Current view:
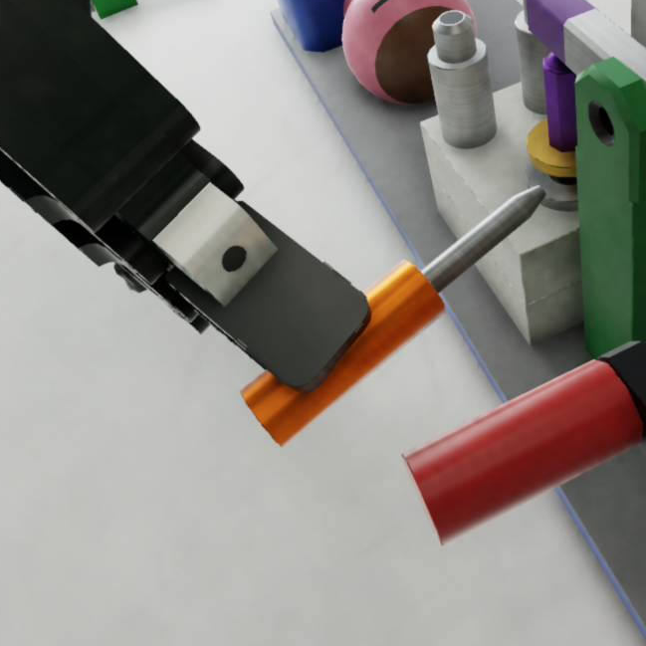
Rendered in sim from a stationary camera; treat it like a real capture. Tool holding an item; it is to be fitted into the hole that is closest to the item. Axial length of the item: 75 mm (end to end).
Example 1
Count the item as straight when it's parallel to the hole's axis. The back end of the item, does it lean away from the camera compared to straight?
No
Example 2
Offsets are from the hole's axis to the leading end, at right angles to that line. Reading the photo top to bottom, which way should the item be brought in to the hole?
Toward the top
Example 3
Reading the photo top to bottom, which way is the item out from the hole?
Toward the bottom
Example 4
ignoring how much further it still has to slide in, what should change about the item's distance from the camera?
make it closer
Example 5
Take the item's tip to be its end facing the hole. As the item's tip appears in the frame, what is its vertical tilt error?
Tip tilted up
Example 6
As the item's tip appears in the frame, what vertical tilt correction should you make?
Tip tilted down
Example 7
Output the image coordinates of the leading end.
[541, 190]
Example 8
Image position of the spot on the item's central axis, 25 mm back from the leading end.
[454, 261]
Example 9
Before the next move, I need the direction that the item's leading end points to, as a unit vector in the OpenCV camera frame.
[0.77, -0.59, 0.25]
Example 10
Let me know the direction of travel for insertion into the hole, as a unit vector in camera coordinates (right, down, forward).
[0.91, -0.37, 0.20]
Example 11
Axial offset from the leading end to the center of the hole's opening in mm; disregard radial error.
16.5 mm
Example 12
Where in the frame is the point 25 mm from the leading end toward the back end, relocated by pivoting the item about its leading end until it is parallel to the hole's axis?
[437, 234]
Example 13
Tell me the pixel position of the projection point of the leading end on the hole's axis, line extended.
[533, 151]
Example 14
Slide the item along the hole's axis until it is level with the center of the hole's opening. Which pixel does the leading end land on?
[606, 162]
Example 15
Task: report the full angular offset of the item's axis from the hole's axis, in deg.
15
